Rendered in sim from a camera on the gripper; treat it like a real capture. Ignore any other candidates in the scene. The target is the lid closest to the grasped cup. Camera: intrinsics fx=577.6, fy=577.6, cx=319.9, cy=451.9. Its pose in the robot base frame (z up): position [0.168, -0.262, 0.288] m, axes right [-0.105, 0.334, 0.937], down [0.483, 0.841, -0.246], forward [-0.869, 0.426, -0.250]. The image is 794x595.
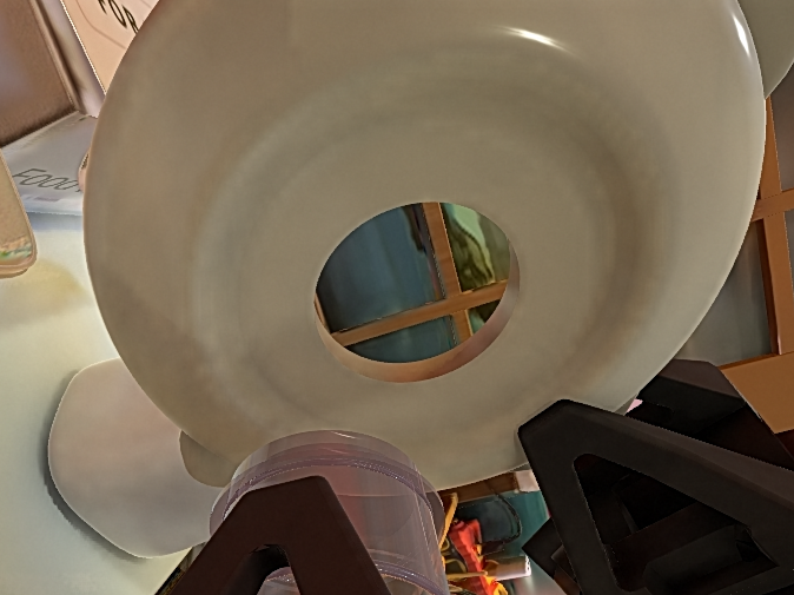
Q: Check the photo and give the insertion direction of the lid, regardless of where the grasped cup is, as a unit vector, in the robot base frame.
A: [-0.94, -0.34, -0.04]

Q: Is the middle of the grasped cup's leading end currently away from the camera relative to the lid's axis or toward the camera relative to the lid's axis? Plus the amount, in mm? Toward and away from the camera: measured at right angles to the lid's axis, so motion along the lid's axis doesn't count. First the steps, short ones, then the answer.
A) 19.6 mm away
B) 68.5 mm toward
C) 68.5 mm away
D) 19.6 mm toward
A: Leading end at (326, 498), lid at (420, 320)
Gap along the axis ≈ 27.8 mm
Pushed straight in, it lands at (319, 407)
Its miss has a component of 67.5 px away from the camera
Scale that way ≈ 3.45 px/mm
Offset = 67.5 / 3.45 = 19.6 mm
Final answer: A

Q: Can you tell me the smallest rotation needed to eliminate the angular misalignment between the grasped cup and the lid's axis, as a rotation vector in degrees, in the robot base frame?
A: [0, -1, 1]

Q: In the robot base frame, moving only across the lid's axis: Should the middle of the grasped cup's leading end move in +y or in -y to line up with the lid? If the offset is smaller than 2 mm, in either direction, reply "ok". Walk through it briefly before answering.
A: Move right ≈ 25.4 mm, along [-0.09, 0.15, 0.98]
Move away from the camera ≈ -19.5 mm, along [-0.33, 0.93, -0.17]
y: 25.4 × 0.15 + -19.5 × 0.93 = -14.3 mm
Final answer: -y

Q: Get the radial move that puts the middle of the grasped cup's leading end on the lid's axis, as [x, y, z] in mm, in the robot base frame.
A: [4.2, -14.4, 28.3]

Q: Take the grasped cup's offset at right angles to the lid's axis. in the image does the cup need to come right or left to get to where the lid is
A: right

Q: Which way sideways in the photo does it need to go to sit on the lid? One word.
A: right

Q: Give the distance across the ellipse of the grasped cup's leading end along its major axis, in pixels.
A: 194

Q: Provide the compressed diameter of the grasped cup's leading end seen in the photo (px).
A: 122

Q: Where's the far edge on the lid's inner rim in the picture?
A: (430, 460)
